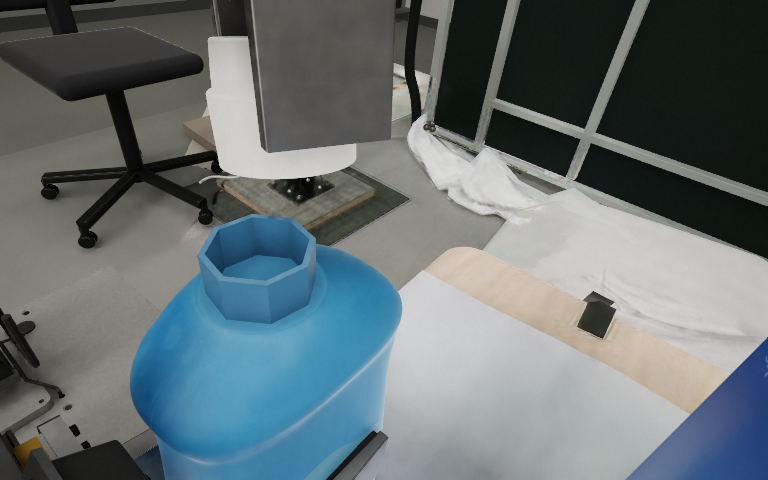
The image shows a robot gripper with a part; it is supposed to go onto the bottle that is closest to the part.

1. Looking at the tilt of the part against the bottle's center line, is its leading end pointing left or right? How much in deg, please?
2 degrees right
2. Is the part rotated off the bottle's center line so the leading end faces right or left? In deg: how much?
2 degrees right
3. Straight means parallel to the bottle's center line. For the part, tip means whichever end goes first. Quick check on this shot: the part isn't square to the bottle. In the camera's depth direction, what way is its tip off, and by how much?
Toward the camera, 13°
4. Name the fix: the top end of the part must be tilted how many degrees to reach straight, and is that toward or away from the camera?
13 degrees toward the camera
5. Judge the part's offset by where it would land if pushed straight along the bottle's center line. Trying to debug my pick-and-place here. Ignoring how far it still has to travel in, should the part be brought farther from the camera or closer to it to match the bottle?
Closer
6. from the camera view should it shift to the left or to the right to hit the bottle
to the left
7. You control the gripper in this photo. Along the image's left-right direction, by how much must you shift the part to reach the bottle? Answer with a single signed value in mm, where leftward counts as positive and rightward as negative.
+8 mm
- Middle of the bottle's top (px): [259, 246]
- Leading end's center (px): [289, 158]
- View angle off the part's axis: 75 degrees
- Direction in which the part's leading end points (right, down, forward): [0.00, 0.90, 0.43]
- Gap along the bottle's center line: 16 mm
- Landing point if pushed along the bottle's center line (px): [291, 213]
